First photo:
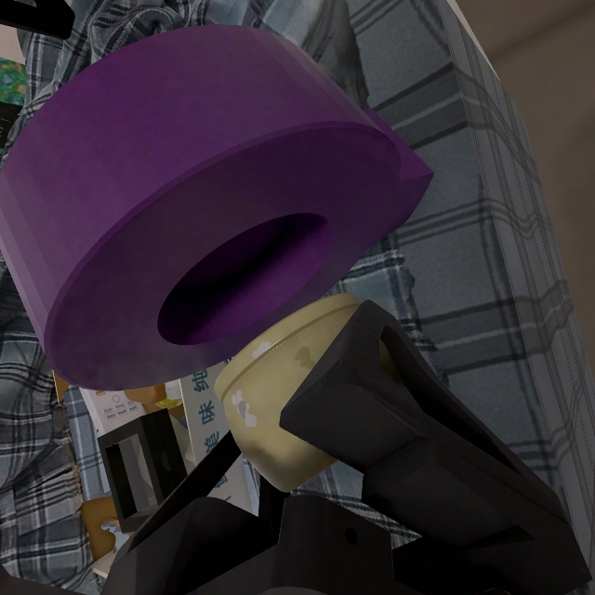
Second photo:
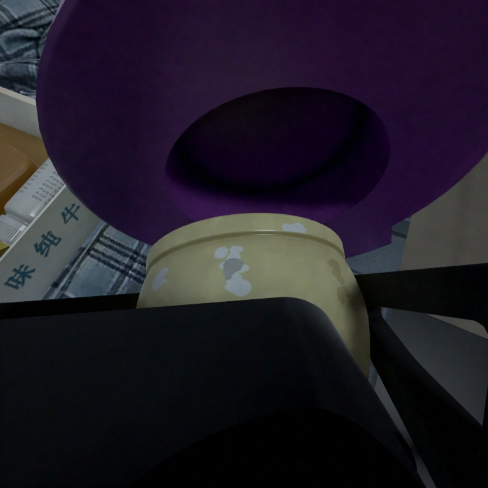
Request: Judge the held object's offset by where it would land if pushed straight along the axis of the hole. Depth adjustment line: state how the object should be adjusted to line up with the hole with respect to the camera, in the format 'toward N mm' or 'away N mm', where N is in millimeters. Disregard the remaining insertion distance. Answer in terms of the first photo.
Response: toward 19.7 mm
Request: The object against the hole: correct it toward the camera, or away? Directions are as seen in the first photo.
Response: toward the camera
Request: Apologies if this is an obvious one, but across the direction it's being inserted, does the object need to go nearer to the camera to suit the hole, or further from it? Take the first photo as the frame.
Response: nearer
